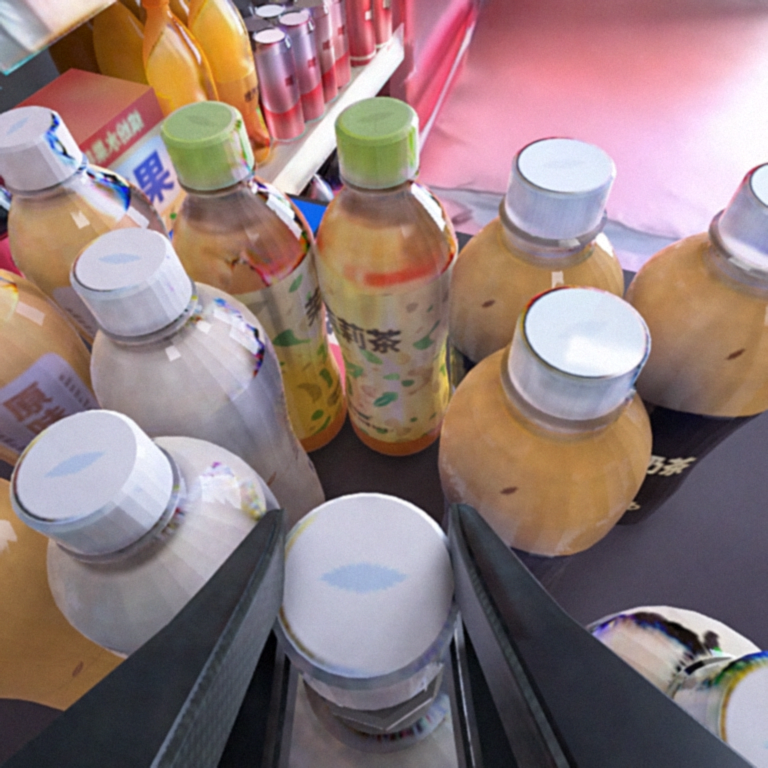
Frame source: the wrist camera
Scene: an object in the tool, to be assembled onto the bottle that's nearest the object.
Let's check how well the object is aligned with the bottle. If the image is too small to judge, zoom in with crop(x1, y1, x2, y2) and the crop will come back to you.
crop(220, 468, 520, 768)
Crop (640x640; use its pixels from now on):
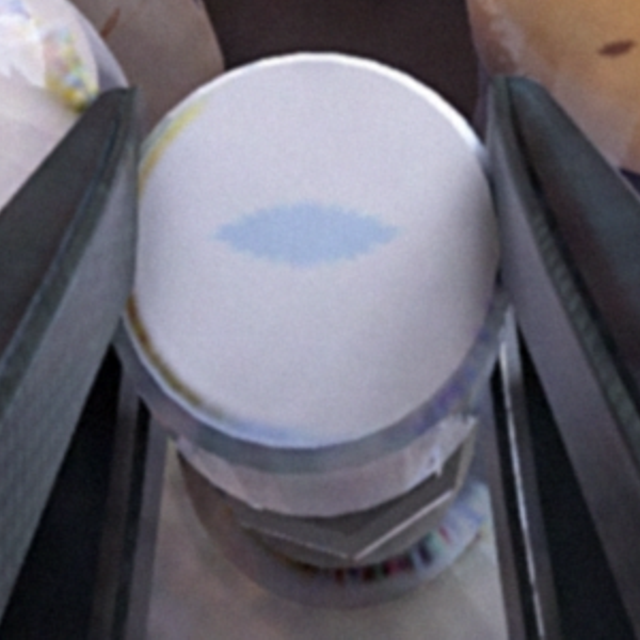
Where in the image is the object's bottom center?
(320, 308)
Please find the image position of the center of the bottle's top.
(335, 382)
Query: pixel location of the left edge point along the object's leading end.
(140, 310)
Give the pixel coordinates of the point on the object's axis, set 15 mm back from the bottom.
(308, 249)
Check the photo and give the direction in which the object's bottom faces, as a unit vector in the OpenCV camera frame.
[0.04, 0.63, 0.78]
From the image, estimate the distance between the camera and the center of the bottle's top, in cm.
11.2 cm
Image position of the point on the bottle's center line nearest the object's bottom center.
(332, 372)
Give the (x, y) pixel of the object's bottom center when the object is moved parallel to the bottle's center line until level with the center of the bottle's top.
(323, 321)
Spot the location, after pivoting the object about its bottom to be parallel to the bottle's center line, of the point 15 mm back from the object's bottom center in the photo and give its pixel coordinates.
(311, 267)
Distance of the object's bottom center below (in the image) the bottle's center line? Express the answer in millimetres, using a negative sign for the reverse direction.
-5.0
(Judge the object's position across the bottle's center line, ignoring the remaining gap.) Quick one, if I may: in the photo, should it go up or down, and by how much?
Down, 5.0 mm
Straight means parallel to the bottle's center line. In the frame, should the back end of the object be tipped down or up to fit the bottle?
down
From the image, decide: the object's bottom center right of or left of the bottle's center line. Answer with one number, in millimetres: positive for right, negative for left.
-1.1
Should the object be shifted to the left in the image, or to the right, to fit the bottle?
It should be shifted to the right.
